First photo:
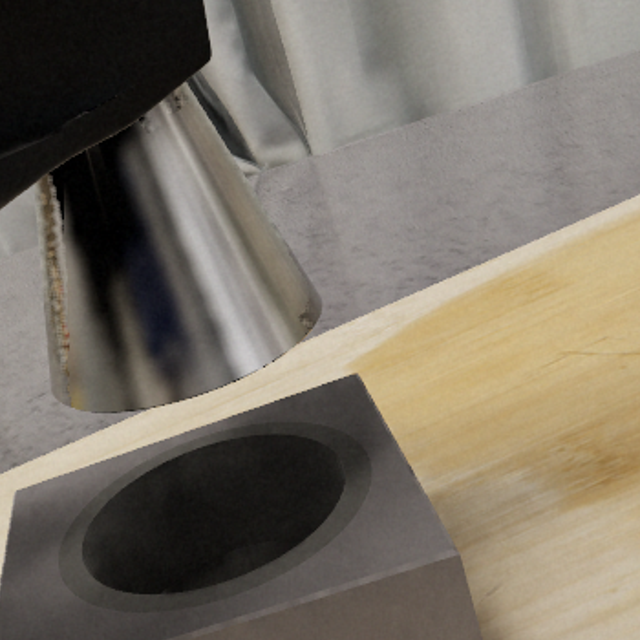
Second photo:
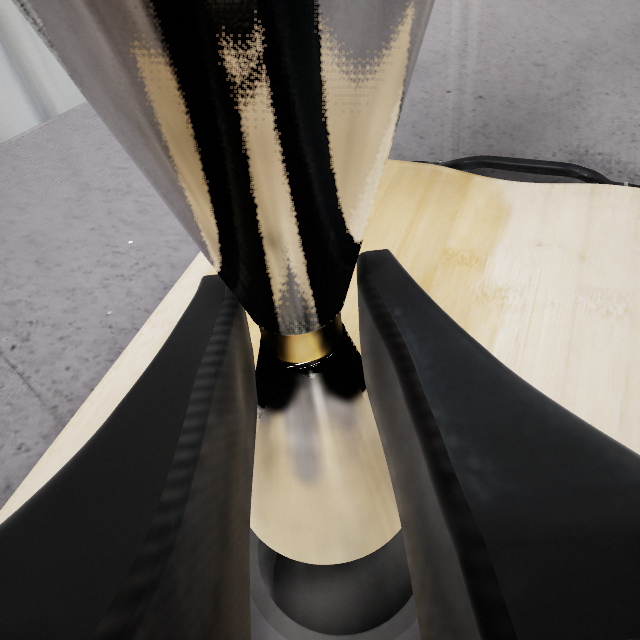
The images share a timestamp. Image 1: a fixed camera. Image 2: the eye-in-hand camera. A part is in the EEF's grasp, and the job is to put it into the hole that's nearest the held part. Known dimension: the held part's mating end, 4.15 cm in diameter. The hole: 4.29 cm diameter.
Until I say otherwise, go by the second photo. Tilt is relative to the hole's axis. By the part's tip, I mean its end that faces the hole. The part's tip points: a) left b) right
a

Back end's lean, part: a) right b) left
a

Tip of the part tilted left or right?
Left

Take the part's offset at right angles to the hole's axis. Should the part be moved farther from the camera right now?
No

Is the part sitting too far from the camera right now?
Yes
